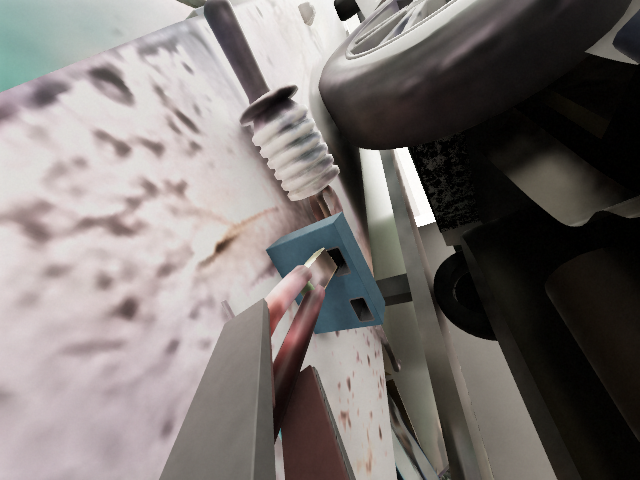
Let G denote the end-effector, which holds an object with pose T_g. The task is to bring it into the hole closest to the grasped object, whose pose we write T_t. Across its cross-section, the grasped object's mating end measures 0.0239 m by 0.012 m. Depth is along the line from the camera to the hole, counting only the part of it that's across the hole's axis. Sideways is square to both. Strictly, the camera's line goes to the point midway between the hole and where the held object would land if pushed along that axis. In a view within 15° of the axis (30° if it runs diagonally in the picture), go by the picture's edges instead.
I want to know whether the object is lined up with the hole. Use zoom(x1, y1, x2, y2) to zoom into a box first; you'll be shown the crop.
zoom(260, 170, 400, 310)
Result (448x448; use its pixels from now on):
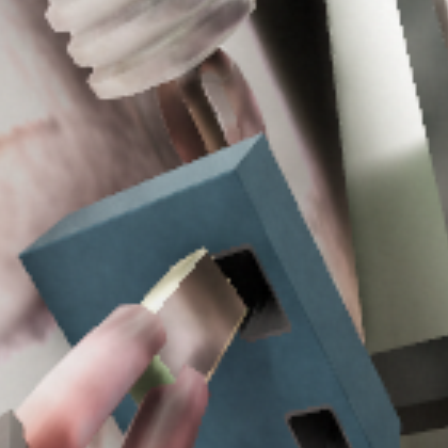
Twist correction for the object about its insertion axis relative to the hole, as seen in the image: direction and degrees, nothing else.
clockwise 11°
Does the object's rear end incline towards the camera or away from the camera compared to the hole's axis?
Towards
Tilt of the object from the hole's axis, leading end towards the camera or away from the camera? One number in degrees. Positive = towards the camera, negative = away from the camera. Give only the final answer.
-3
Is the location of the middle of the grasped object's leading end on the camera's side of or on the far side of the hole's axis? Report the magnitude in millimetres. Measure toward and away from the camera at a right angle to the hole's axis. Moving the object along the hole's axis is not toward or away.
Camera's side, 3.0 mm
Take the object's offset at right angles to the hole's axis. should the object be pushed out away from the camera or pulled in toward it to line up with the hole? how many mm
pushed out away from the camera, 3.0 mm
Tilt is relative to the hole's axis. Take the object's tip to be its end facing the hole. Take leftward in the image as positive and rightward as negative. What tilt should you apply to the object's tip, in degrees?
-2°
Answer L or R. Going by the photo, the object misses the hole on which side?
L
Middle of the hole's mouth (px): (247, 294)
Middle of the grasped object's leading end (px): (210, 283)
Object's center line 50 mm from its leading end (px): (156, 386)
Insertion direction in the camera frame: [0.31, -0.40, 0.86]
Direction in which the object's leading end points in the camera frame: [0.26, -0.37, 0.89]
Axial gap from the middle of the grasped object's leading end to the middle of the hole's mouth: 9.2 mm
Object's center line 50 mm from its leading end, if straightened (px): (143, 390)
